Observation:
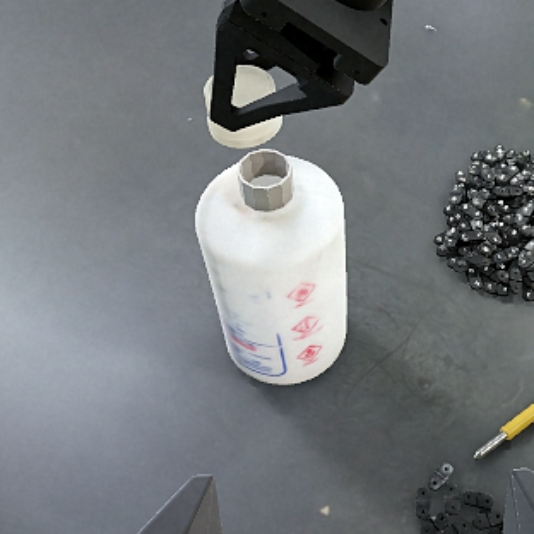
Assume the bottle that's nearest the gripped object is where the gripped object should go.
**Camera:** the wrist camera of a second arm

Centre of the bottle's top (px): (264, 168)
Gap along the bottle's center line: 39.9 mm
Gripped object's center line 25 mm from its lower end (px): (239, 86)
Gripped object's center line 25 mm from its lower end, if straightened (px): (240, 87)
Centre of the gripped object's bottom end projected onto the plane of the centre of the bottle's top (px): (253, 174)
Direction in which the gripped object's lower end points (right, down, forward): [-0.01, 0.59, 0.81]
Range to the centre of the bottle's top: 46.9 cm
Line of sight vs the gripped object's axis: 49°
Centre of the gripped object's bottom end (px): (245, 123)
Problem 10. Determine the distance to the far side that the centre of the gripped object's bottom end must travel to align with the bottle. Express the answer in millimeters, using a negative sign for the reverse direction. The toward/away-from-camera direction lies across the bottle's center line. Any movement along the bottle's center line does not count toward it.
+3.7
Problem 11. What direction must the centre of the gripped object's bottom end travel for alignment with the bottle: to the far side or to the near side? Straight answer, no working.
Far side
